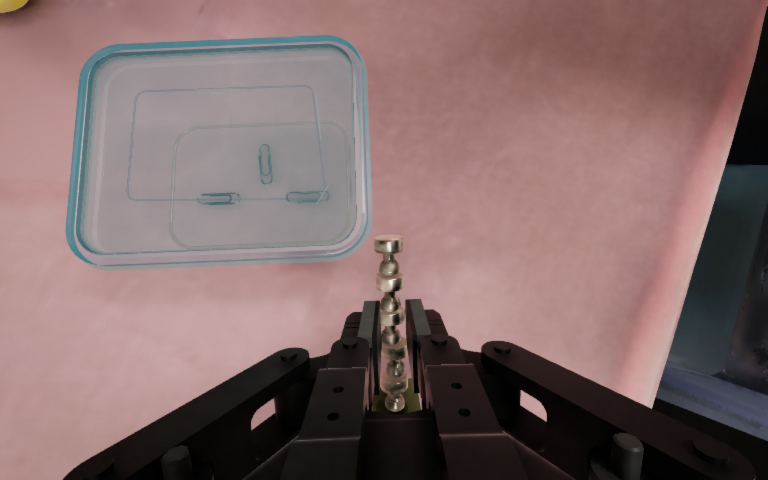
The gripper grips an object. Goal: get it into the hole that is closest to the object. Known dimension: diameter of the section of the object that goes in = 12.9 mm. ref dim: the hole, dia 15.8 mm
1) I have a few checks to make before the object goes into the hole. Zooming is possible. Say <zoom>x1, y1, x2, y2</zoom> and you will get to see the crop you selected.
<zoom>330, 310, 470, 450</zoom>
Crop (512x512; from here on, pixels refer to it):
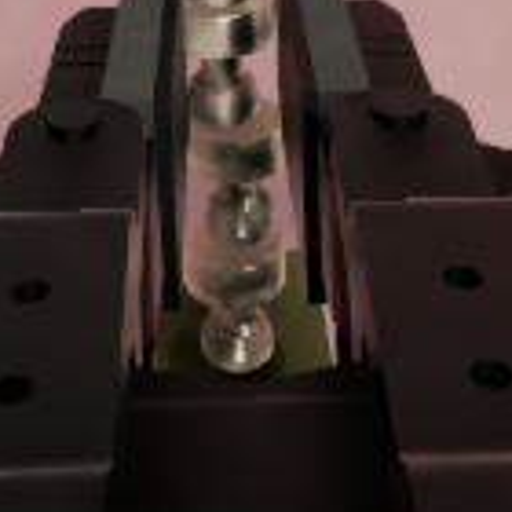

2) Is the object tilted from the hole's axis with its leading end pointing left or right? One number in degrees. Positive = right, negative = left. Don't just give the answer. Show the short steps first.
Leading end at (238, 354)
30 mm back along its center line: (229, 140)
If it were straight, that would be at (232, 170)
The difference has a component of 1.3 px left
At about 8.2 px/mm, that's 1.3 / 8.2 = 0.2 mm
Its rear end leans asin(0.2 / 30) = 0° that way
Final answer: 0

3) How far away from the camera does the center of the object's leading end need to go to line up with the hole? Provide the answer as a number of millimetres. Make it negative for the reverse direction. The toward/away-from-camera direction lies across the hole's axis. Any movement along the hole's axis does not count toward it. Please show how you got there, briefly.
Leading end at (238, 354), hole at (224, 364)
Gap along the axis ≈ 1.5 mm
Pushed straight in, it lands at (238, 363)
Its miss has a component of 0.4 px away from the camera
Scale that way ≈ 6.47 px/mm
Offset = 0.4 / 6.47 = 0.1 mm
Final answer: -0.1

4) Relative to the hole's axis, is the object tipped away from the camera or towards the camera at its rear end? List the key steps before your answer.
If it were straight, the object would be seen about 42° from end-on
It's seen about 53° from end-on
Its rear end leans 53 - 42 = 11° away from the camera, so its leading end points towards the camera
Final answer: away

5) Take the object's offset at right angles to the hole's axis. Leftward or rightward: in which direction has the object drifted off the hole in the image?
Rightward

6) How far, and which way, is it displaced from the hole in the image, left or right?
1.8 mm right

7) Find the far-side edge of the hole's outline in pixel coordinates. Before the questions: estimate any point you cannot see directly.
(223, 315)

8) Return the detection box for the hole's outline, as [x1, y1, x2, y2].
[163, 315, 285, 416]

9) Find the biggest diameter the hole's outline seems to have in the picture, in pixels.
122

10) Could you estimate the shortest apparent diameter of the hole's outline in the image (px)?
101

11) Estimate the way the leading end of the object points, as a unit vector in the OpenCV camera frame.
[0.04, 0.98, 0.19]

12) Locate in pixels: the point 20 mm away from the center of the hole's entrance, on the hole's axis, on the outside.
(220, 245)

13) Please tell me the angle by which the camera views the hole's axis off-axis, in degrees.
41
